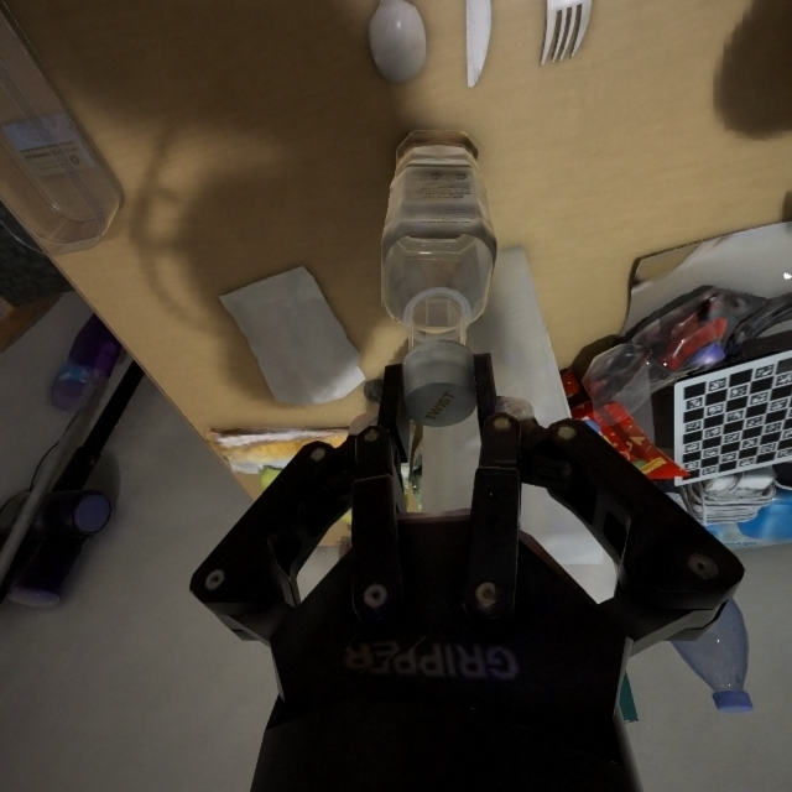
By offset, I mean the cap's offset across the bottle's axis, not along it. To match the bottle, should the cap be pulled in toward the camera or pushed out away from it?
Pulled in
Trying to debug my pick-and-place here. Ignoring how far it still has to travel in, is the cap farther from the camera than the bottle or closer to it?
Farther
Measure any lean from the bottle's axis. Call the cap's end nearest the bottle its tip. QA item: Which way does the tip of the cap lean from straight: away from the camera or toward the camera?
The tip leans 5° toward the camera.
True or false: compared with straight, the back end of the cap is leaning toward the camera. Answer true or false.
false
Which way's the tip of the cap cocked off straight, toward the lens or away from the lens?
Toward
